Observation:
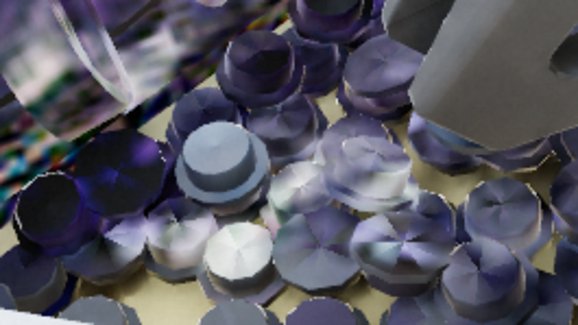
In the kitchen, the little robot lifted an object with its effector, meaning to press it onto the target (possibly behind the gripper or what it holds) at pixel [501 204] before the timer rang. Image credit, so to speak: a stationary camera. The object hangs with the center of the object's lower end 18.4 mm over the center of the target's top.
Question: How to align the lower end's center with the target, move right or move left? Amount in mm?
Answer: right, 1.6 mm

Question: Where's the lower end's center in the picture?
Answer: (478,112)

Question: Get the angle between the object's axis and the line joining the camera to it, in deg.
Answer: 41°

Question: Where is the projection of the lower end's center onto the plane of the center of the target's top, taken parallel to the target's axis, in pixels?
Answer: (489,205)

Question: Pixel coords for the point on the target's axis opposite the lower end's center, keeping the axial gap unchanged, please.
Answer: (492,111)

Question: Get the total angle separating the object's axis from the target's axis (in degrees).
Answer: 2°
